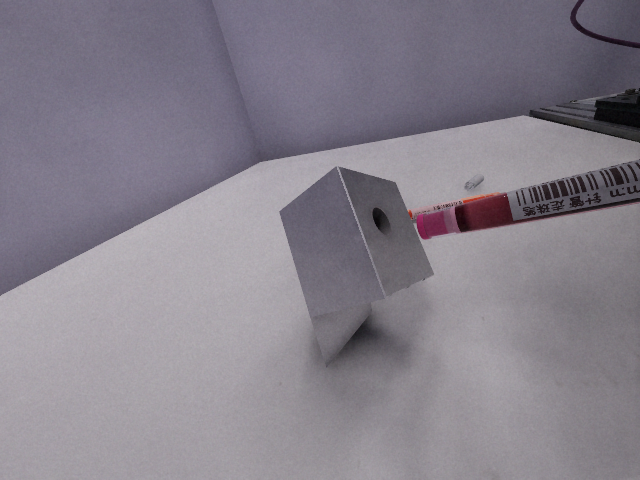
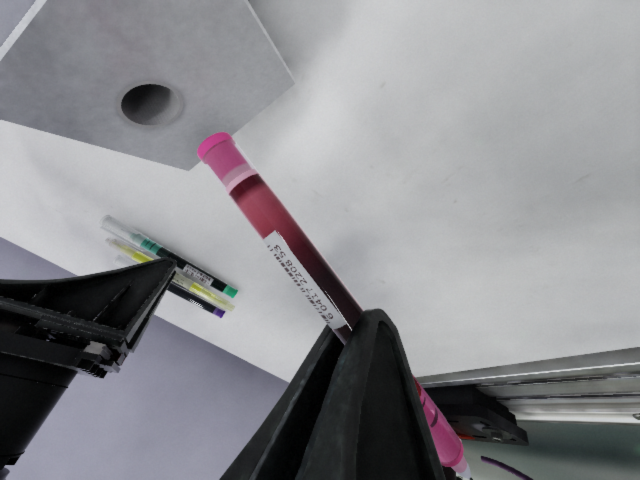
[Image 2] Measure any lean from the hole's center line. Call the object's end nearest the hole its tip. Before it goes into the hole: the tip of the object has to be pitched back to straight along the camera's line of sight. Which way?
Away from the lens
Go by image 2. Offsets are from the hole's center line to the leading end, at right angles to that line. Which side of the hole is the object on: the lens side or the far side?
the far side
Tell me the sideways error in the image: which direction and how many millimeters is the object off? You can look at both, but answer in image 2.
Right, 8 mm
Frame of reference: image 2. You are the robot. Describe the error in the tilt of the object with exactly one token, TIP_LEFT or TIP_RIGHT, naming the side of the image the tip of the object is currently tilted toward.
TIP_LEFT
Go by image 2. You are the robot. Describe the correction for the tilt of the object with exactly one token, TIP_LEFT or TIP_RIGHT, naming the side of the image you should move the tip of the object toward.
TIP_RIGHT
